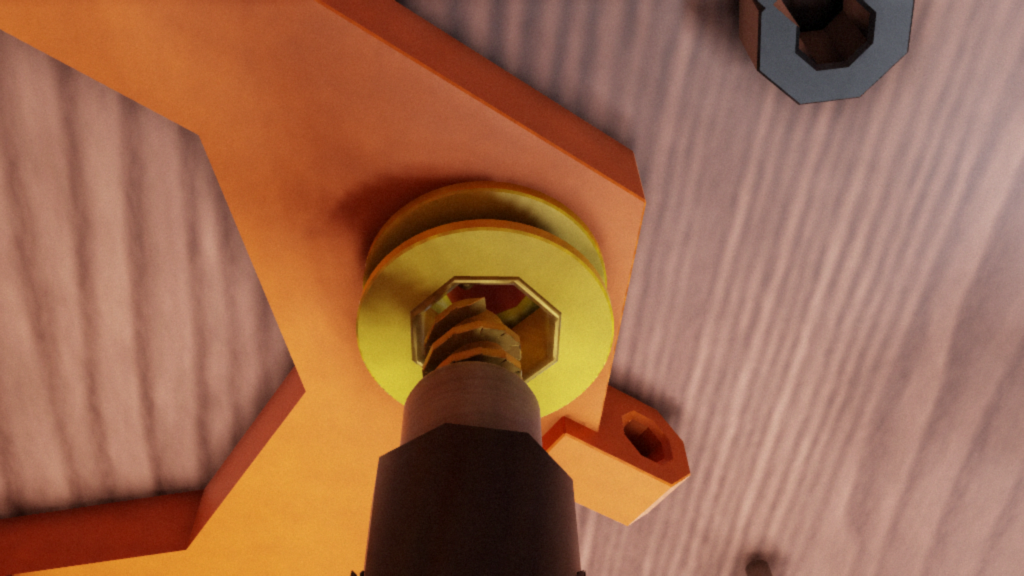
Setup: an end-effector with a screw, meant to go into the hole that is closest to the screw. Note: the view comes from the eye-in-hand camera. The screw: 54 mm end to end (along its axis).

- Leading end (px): (473, 330)
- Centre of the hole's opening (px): (485, 338)
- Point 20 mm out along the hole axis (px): (485, 448)
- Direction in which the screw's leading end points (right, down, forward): [-0.02, -0.60, 0.80]
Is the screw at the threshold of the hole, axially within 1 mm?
Yes
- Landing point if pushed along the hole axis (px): (473, 326)
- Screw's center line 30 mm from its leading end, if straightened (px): (472, 509)
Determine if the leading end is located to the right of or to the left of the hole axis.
Left
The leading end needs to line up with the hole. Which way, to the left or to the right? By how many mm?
Right, 2 mm
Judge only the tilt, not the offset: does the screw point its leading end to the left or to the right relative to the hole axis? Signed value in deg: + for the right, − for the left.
0
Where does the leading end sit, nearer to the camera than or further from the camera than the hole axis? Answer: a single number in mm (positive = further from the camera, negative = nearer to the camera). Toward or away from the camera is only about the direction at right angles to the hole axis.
-2
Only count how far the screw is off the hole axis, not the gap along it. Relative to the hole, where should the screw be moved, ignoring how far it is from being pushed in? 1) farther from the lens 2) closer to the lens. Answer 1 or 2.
1
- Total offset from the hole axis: 2 mm
